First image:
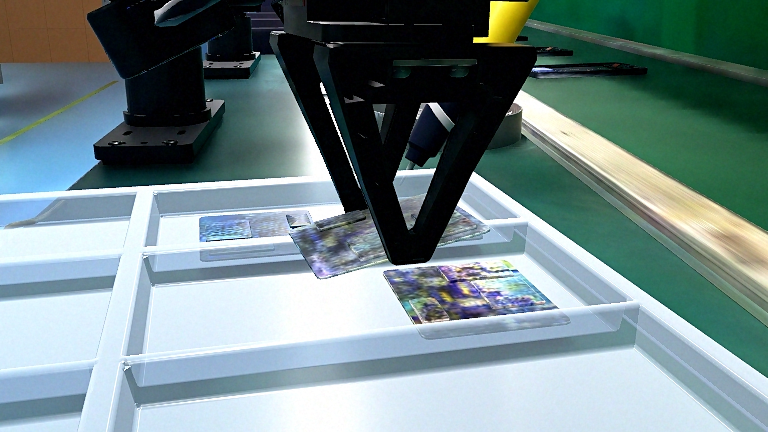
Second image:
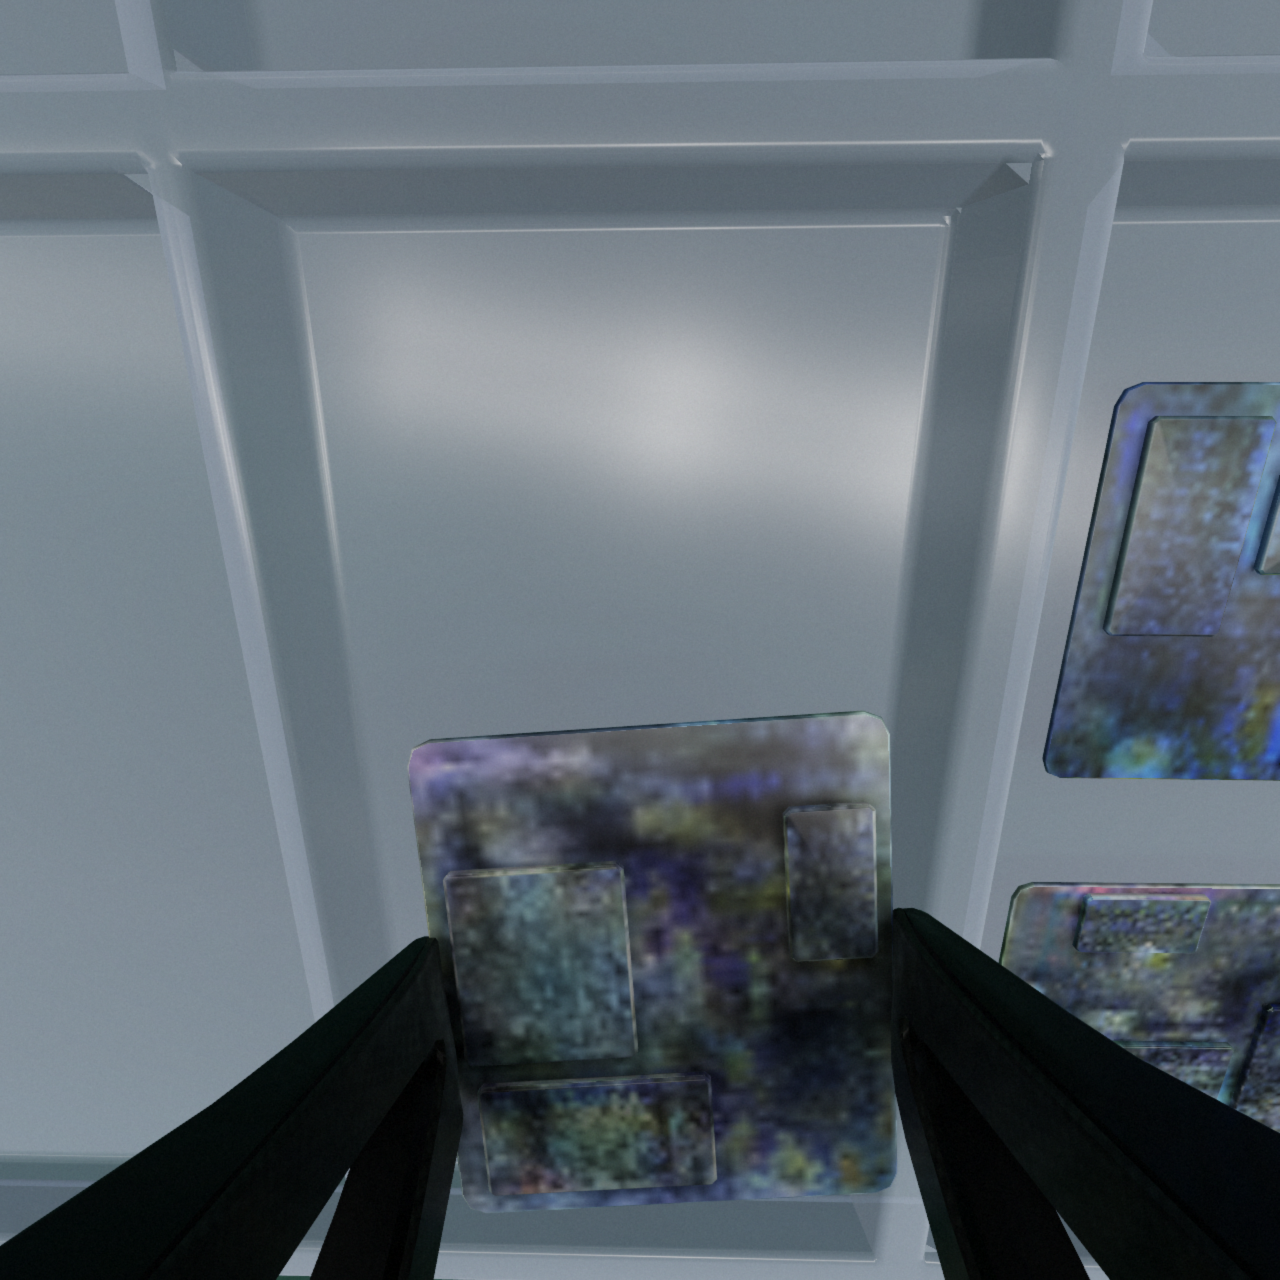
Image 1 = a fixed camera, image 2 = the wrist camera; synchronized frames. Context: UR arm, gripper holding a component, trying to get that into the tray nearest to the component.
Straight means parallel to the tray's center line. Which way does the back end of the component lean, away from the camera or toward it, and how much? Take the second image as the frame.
Toward the camera, 10 degrees.
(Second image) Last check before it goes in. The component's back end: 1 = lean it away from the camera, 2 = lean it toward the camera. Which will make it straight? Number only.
1
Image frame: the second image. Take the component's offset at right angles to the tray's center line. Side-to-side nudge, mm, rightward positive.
-6.4 mm
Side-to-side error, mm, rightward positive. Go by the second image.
6.4 mm
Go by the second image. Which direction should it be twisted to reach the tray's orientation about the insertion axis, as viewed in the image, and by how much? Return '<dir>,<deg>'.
clockwise,4
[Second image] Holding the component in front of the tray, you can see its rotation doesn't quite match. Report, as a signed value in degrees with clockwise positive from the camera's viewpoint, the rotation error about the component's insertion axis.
-4 degrees
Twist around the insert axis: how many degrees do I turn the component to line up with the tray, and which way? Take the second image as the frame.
4°, clockwise
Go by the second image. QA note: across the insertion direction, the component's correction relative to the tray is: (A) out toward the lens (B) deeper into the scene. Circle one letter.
A
